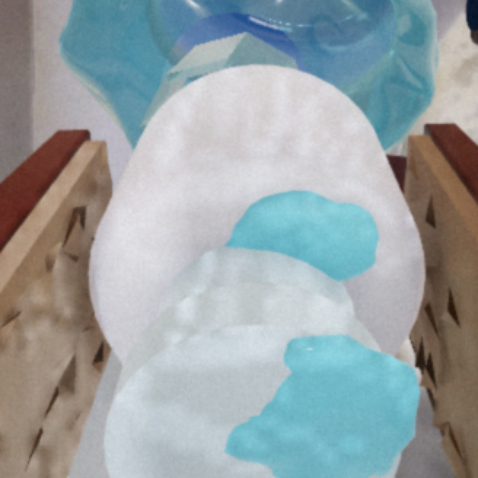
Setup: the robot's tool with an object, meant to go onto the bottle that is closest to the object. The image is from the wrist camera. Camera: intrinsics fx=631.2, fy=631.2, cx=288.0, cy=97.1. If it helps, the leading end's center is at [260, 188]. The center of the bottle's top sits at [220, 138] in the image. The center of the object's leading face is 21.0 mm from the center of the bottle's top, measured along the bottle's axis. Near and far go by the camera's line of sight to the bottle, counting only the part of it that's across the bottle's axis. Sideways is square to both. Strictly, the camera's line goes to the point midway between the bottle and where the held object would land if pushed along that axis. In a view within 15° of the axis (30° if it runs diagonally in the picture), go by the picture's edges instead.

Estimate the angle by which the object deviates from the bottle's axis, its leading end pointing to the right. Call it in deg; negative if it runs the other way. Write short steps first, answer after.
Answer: Leading end at [260, 188]
30 mm back along its center line: [257, 363]
If it were straight, that would be at [211, 358]
The difference has a component of 44.9 px to the right
At about 13.09 px/mm, that's 44.9 / 13.09 = 3.4 mm
Its back end leans asin(3.4 / 30) = 7° that way, so its leading end points to the left
=> -7
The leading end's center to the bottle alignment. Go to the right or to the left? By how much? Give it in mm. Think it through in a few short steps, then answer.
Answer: Leading end at [260, 188], bottle at [220, 138]
Gap along the axis ≈ 21.0 mm
Pushed straight on, it lands at [277, 128]
Its miss has a component of 49.2 px to the right
Scale that way ≈ 6.5 px/mm
Offset = 49.2 / 6.5 = 7.6 mm
=> 7.6 mm left
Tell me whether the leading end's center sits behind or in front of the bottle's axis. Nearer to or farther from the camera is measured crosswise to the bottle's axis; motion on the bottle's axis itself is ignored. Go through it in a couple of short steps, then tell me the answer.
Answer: Leading end at [260, 188], bottle at [220, 138]
Gap along the axis ≈ 21.0 mm
Pushed straight on, it lands at [277, 128]
Its miss has a component of 30.3 px toward the viewer
Scale that way ≈ 6.03 px/mm
Offset = 30.3 / 6.03 = 5.0 mm
=> In front
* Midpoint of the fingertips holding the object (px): [260, 226]
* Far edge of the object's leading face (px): [217, 291]
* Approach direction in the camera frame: [0.08, -0.29, 0.95]
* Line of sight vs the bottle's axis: 24°
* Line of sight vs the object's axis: 26°
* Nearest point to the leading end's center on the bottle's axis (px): [188, 199]
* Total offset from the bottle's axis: 9.1 mm
